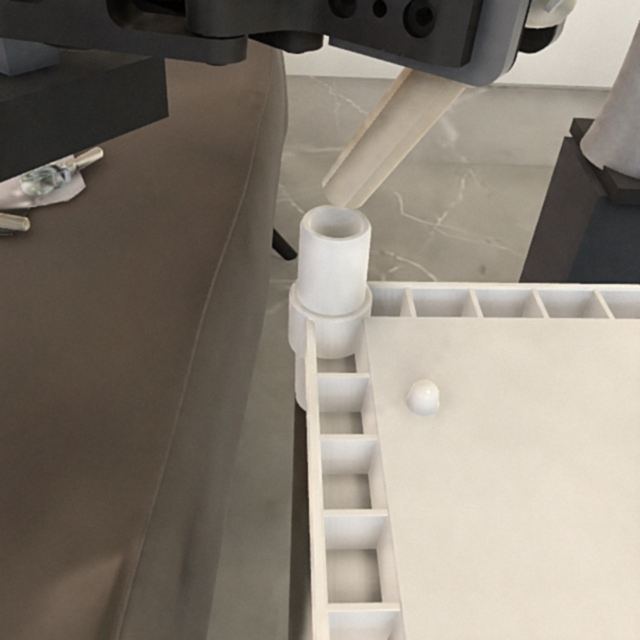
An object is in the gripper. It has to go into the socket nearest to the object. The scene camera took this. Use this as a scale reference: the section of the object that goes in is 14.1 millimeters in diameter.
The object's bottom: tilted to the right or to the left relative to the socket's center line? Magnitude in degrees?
left, 25°
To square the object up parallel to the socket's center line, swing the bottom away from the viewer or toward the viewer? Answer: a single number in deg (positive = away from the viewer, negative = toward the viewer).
-16
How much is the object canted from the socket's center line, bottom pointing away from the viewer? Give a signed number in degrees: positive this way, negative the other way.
+16
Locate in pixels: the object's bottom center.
[339, 194]
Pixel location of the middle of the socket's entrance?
[336, 222]
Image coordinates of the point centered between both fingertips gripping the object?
[508, 4]
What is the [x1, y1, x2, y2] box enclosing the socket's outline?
[309, 207, 362, 237]
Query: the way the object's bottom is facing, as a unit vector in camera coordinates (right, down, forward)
[-0.45, 0.46, 0.76]
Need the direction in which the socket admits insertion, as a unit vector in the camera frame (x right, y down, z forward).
[-0.04, 0.75, 0.66]
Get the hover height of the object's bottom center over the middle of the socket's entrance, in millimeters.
9.2 mm
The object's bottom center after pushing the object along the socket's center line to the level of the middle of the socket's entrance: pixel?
[336, 222]
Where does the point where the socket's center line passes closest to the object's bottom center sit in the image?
[338, 193]
